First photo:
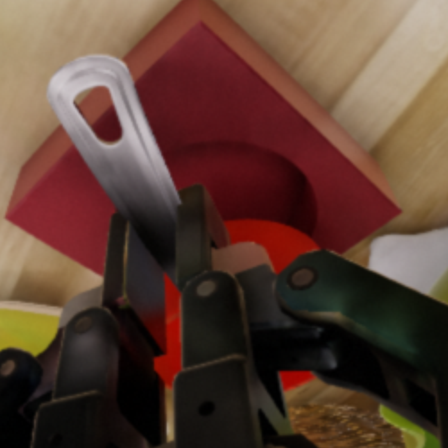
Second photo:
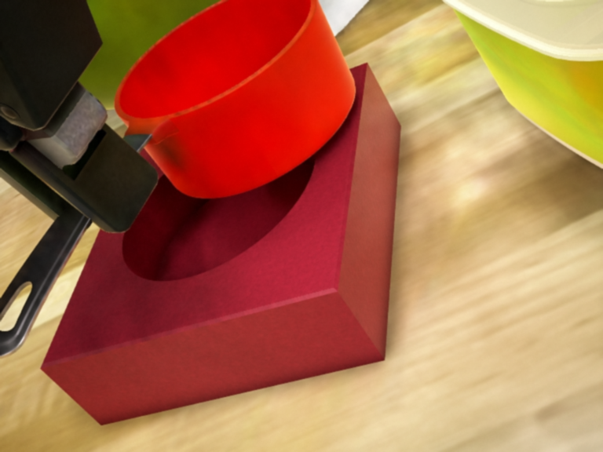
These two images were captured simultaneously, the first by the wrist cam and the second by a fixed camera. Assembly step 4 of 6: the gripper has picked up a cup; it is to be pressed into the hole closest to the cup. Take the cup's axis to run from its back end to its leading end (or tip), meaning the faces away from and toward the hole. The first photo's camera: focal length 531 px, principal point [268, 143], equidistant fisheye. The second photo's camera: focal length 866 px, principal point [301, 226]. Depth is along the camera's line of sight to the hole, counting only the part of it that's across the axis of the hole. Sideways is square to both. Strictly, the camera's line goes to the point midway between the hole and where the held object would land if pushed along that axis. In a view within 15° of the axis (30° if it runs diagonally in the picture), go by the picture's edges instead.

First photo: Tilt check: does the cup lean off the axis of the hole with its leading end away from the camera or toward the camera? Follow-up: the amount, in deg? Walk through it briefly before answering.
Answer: Leading end at [236, 280]
10 mm back along its center line: [239, 301]
If it were straight, that would be at [239, 300]
The difference has a component of 0.6 px away from the camera
At about 1.61 px/mm, that's 0.6 / 1.61 = 0.4 mm
Its back end leans asin(0.4 / 10) = 2° that way, so its leading end points toward the camera
So: Toward, 2°
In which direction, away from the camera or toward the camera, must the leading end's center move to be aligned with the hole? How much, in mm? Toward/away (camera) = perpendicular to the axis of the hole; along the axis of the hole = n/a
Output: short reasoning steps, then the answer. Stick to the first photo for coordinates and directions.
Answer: The first photo: leading end at [236, 280], hole at [216, 225]
The second photo: leading end at [262, 130], hole at [216, 195]
Let g be the gap along the axis, d the offset away from the first photo's camera, and s the offset to the right in the first photo
s ≈ 4.7 mm
In the first photo it looks 22.3 mm out along the axis: 0.69 g + 0.72 d - 0.01 s = 22.3
In the second photo it looks 25.8 mm across the axis (right is positive): 0.95 d - 0.3 s = 25.8
Solving: g = 2.5 mm, d = 28.6 mm
So: Toward, 28.6 mm
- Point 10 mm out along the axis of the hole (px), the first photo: [218, 245]
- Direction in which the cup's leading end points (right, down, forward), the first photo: [-0.15, -0.60, 0.78]
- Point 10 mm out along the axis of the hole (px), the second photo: [199, 173]
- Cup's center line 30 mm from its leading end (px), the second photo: [218, 58]
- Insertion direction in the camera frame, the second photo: [0.46, 0.68, 0.57]
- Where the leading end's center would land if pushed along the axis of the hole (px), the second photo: [266, 135]
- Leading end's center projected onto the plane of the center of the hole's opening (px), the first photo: [235, 275]
